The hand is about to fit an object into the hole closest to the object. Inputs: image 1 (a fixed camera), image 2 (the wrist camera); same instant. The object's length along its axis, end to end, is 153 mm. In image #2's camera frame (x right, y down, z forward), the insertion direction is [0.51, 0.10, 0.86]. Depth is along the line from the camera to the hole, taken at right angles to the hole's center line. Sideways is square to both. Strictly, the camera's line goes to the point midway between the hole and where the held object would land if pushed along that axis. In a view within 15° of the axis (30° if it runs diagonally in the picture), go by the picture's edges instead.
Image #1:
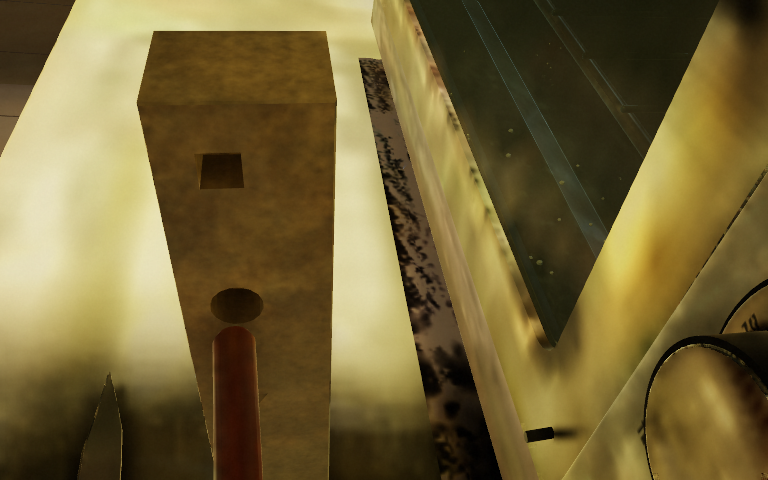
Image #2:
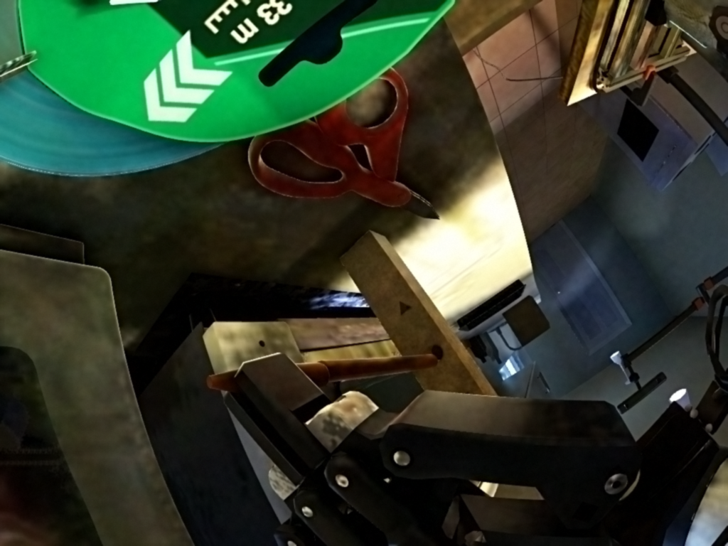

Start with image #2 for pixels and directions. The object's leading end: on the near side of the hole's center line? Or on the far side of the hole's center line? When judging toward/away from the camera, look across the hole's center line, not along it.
near side
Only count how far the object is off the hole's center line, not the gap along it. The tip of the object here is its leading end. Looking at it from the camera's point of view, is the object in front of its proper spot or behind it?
front
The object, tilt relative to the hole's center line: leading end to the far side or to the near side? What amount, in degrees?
near side, 3.8 degrees
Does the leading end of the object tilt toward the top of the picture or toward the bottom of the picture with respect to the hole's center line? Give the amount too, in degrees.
down, 6.0 degrees
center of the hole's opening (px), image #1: (236, 306)
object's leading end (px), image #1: (234, 335)
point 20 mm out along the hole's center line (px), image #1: (234, 379)
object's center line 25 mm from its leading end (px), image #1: (237, 448)
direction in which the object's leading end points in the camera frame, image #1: [-0.16, -0.76, 0.62]
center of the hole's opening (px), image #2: (434, 353)
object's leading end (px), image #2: (432, 361)
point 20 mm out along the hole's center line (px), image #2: (424, 356)
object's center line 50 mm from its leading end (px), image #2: (392, 366)
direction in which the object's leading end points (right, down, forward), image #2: [0.59, 0.17, 0.79]
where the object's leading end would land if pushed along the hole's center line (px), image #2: (438, 358)
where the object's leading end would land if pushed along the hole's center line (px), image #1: (235, 292)
